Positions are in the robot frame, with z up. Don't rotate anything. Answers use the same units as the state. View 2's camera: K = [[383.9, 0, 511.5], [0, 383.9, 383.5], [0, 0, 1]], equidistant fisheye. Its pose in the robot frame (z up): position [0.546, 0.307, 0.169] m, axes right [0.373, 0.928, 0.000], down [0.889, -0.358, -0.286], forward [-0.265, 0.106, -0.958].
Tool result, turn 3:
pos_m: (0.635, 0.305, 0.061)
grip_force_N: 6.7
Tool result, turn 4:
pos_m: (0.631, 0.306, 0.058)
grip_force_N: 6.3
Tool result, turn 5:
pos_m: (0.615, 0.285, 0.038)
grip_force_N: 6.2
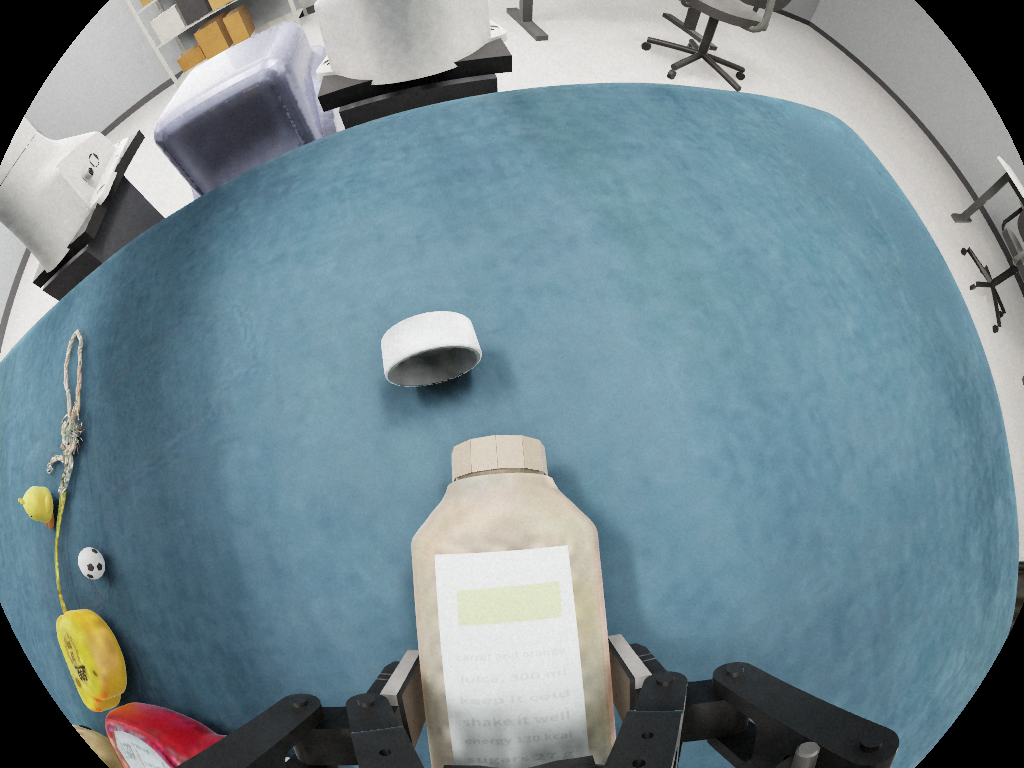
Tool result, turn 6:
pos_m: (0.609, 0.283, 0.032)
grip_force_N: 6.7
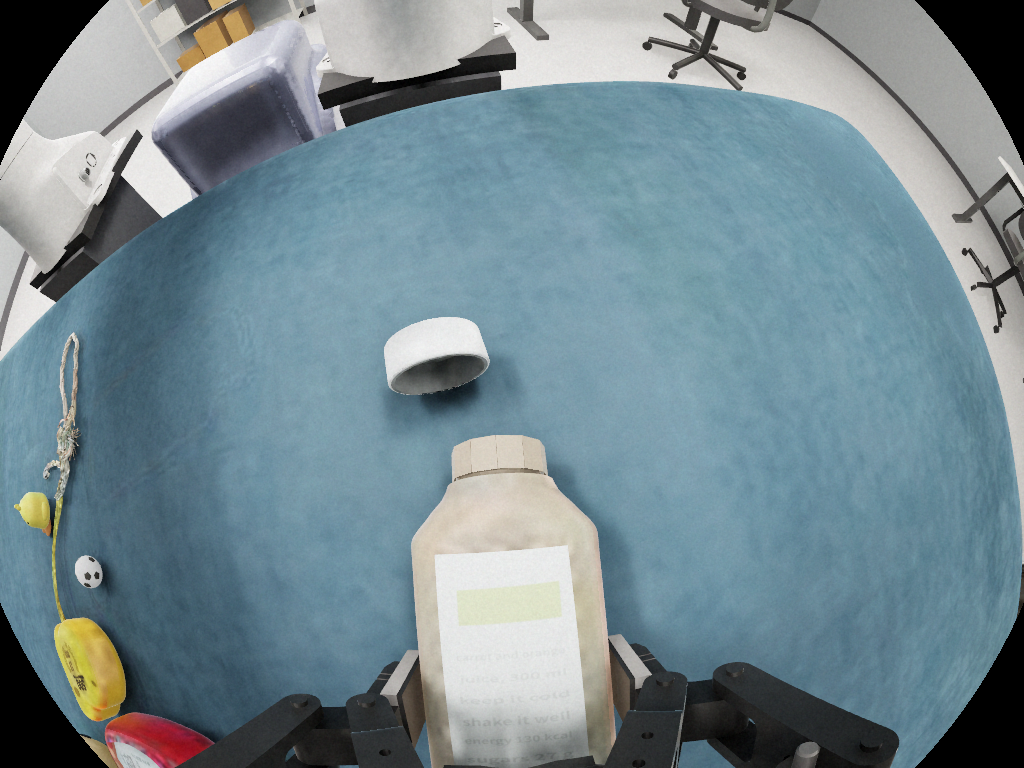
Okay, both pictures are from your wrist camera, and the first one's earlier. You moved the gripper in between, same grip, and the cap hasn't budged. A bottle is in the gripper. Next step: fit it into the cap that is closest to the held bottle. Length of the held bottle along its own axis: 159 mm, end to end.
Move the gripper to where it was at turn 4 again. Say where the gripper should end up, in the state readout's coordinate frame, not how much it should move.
(0.631, 0.306, 0.058)
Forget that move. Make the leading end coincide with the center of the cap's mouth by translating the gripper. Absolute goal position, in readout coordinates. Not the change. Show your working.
Now at (0.609, 0.283, 0.032)
Move by (-0.036, -0.011, 0.003)
x: 0.609 - 0.036 = 0.573
y: 0.283 - 0.011 = 0.272
z: 0.032 + 0.003 = 0.035
=> (0.573, 0.272, 0.035)
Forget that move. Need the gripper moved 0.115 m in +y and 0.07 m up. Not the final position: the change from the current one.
(0.000, 0.115, 0.070)
